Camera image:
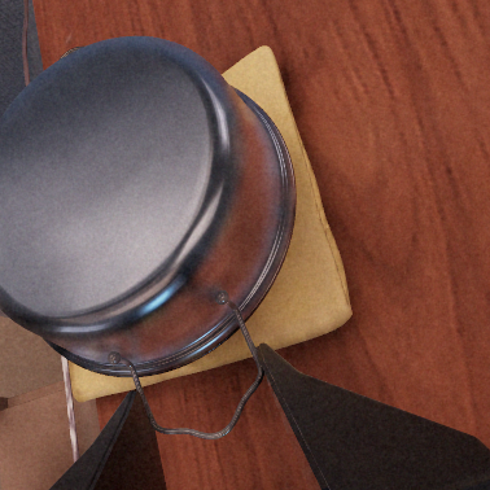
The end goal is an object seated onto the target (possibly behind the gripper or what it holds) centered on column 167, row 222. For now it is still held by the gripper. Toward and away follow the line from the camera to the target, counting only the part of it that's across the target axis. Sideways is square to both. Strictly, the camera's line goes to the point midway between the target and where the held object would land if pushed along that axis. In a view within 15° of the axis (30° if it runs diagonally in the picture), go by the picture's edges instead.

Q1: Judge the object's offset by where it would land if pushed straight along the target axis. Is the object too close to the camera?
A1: Yes.
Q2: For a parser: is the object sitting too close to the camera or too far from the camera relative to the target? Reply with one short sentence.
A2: It is too close to the camera.
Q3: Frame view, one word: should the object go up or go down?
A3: up
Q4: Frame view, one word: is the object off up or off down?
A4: down
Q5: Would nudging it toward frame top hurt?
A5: No
